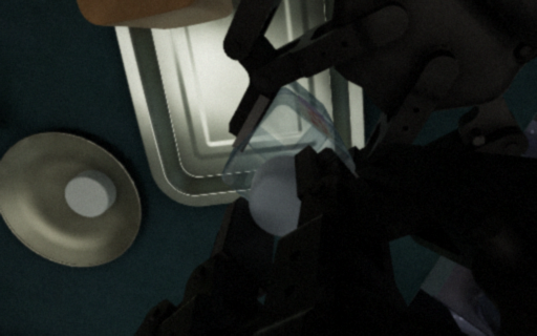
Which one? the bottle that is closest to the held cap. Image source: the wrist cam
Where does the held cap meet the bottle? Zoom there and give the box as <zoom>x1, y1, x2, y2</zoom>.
<zoom>210, 90, 370, 250</zoom>
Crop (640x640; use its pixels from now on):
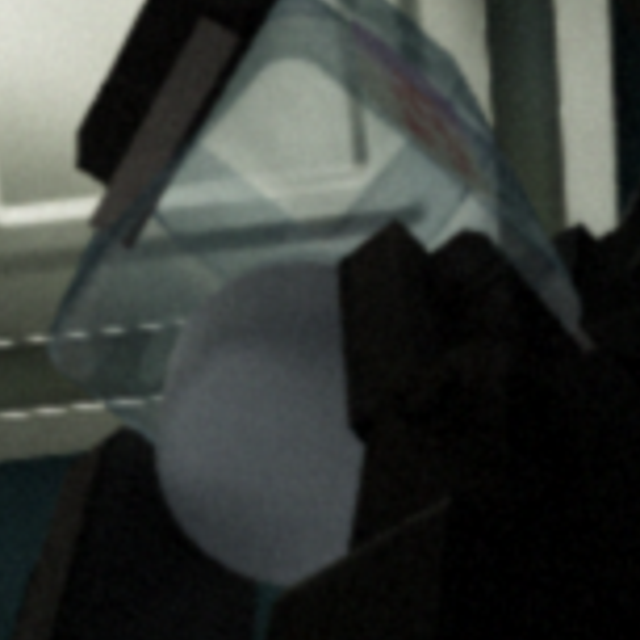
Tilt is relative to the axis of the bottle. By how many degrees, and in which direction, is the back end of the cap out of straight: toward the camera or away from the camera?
3°, away from the camera
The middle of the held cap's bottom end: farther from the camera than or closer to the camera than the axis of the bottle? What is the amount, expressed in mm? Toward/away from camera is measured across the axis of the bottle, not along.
closer, 0.1 mm
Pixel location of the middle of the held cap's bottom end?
(306, 391)
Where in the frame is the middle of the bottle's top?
(308, 348)
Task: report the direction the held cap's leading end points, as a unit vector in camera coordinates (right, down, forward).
[0.05, -0.39, 0.92]
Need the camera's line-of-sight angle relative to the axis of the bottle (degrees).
21 degrees
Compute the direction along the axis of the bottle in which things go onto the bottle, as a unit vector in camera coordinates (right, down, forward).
[0.05, -0.34, 0.94]
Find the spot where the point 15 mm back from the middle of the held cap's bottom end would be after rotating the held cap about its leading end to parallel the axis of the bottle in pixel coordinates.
(305, 453)
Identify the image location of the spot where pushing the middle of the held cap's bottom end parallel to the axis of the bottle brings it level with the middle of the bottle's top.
(306, 347)
